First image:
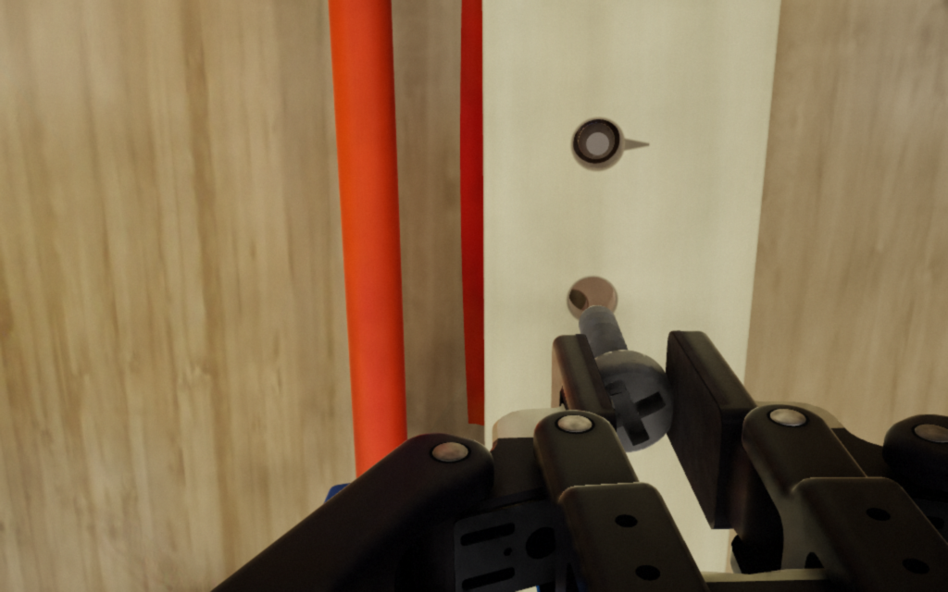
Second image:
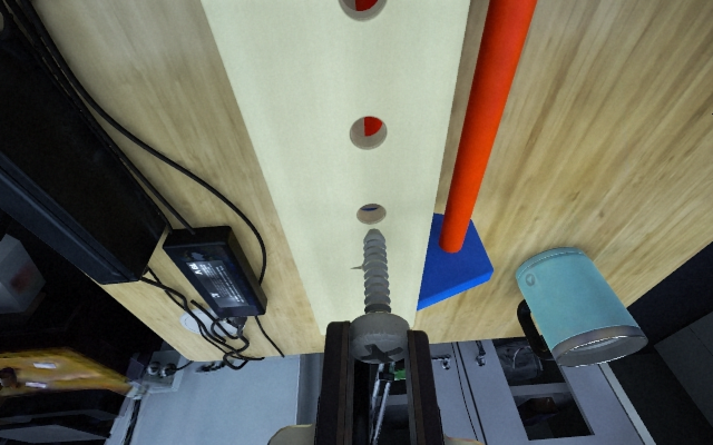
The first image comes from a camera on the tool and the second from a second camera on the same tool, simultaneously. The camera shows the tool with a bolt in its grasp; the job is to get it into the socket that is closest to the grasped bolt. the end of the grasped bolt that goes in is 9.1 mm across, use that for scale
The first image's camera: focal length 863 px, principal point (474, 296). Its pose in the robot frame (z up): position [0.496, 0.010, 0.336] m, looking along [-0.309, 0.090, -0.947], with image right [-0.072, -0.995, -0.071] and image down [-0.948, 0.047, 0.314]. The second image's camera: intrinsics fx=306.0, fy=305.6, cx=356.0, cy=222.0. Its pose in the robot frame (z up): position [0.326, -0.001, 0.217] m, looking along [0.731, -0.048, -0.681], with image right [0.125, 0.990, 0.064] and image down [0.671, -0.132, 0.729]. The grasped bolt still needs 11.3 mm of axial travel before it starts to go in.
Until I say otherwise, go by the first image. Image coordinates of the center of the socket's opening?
(592, 300)
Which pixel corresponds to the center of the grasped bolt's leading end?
(594, 315)
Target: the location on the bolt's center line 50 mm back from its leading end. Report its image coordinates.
(627, 413)
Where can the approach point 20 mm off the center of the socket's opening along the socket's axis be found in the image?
(597, 327)
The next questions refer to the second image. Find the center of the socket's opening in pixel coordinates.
(371, 214)
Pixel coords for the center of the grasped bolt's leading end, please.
(374, 233)
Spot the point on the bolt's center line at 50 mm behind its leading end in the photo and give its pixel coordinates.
(380, 353)
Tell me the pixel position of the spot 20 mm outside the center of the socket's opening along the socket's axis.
(376, 250)
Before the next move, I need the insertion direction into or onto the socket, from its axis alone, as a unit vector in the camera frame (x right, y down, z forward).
[-0.06, -0.73, 0.68]
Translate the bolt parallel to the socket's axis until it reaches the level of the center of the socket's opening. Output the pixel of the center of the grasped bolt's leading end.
(371, 214)
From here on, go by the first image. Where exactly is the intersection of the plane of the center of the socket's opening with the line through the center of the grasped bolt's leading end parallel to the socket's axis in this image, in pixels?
(592, 301)
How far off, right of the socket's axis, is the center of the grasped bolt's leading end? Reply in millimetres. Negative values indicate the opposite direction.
0
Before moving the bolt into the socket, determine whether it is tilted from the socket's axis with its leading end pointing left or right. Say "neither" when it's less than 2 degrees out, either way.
left
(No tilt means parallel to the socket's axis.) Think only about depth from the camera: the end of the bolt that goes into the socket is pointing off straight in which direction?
Toward the camera
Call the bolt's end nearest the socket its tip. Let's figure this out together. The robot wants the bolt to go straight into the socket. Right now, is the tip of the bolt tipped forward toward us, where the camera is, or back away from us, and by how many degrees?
Forward toward us, 3 degrees.
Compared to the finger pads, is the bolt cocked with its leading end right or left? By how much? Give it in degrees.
right, 1 degree
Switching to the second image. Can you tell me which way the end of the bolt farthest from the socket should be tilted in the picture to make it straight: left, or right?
Right
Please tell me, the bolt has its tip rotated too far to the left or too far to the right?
Too far to the right.
